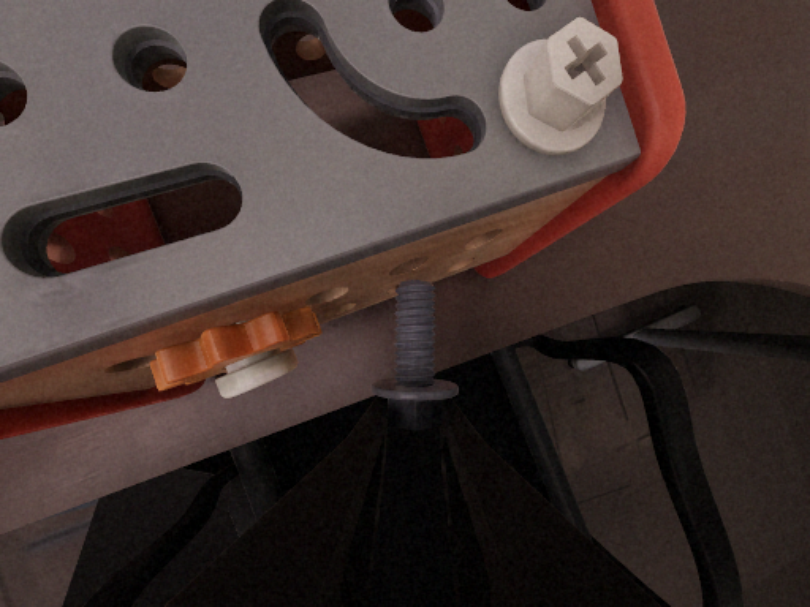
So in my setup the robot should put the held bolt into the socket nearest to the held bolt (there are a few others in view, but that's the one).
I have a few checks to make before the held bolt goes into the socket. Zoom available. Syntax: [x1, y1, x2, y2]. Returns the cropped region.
[300, 160, 540, 400]
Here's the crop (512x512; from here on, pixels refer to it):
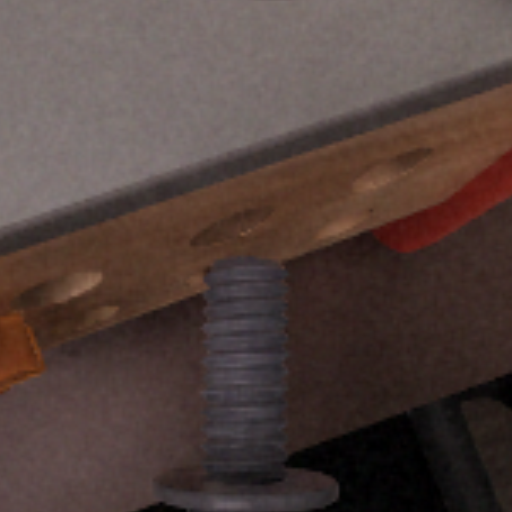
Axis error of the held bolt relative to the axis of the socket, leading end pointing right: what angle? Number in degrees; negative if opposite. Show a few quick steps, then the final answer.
Leading end at (248, 264)
30 mm back along its center line: (247, 428)
If it were straight, that would be at (313, 416)
The difference has a component of 65.4 px left
At about 5.6 px/mm, that's 65.4 / 5.6 = 11.7 mm
Its rear end leans asin(11.7 / 30) = 23° that way, so its leading end points right
Answer: 23
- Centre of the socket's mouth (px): (232, 228)
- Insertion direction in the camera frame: [-0.37, -0.92, 0.14]
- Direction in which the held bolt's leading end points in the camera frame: [0.02, -0.99, 0.13]
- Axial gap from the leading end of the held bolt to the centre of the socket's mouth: 8.5 mm
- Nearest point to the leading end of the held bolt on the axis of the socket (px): (248, 267)
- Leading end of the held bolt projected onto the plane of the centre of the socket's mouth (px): (231, 223)
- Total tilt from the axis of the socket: 23°
